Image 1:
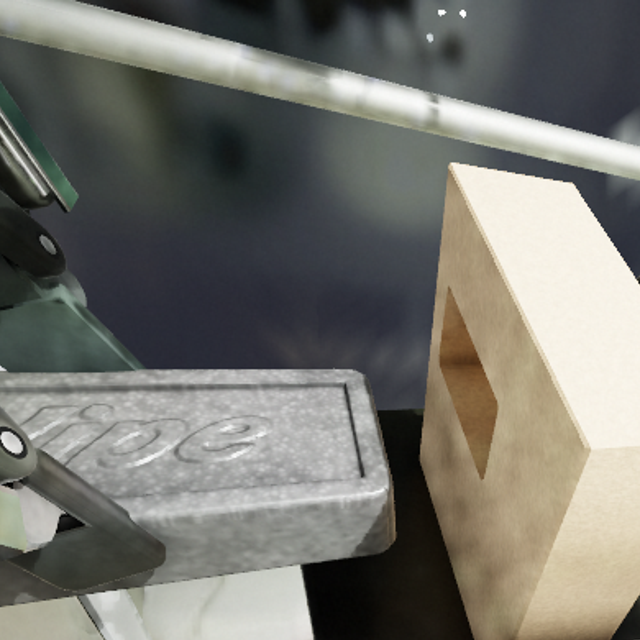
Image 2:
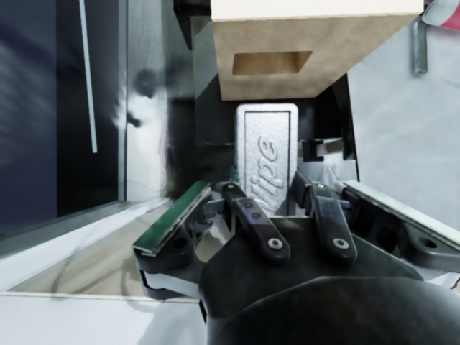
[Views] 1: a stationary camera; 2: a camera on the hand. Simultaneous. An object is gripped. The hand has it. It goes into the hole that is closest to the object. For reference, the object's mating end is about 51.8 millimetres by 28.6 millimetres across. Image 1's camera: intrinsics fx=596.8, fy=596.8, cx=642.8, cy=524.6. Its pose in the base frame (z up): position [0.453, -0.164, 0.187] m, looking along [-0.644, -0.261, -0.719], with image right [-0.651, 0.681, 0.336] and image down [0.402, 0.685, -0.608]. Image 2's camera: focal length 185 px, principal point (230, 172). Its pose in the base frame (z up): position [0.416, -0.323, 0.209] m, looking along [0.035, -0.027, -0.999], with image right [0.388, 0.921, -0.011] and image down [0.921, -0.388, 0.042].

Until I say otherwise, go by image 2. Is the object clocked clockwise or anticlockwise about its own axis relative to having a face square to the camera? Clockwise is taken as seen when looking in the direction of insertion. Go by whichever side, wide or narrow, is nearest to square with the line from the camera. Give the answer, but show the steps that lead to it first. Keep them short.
Across its leading end, its midline runs from (237, 106) to (290, 106)
Square to the camera, that would run from (238, 107) to (291, 104)
So it's rolled about 10° clockwise
So: Clockwise

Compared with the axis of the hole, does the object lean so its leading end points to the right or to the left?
Right

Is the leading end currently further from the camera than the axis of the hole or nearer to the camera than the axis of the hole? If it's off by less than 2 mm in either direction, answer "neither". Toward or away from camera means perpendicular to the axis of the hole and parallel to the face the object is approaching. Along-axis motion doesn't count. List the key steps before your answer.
Image 2: leading end at (264, 106), hole at (268, 64)
Image 1: leading end at (385, 459), hole at (464, 381)
Let g be the gap along the axis, d the offset away from image 2's camera, and s the offset to the right in image 2
s ≈ -4.6 mm
In image 2 it looks 31.2 mm out along the axis: 0.89 g + 0.45 d + 0.01 s = 31.2
In image 1 it looks 22.3 mm across the axis (down is positive): 0.87 d + 0.5 s = 22.3
Solving: g = 20.8 mm, d = 28.3 mm
So: Further

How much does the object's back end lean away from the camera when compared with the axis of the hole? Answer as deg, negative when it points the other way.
+1
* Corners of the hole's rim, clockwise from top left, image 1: (447, 280), (499, 407), (482, 485), (438, 362)
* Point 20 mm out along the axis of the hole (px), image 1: (389, 382)
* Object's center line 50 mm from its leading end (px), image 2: (263, 163)
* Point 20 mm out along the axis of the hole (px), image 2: (269, 92)
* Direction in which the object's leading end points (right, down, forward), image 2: [-0.01, -1.00, -0.07]
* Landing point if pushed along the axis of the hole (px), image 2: (263, 82)
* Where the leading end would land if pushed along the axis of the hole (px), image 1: (454, 454)

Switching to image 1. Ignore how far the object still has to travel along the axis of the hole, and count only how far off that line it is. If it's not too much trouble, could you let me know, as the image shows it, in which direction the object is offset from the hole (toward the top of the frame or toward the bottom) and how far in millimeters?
Toward the bottom of the frame, 21.2 mm

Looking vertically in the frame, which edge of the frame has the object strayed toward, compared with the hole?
The bottom edge
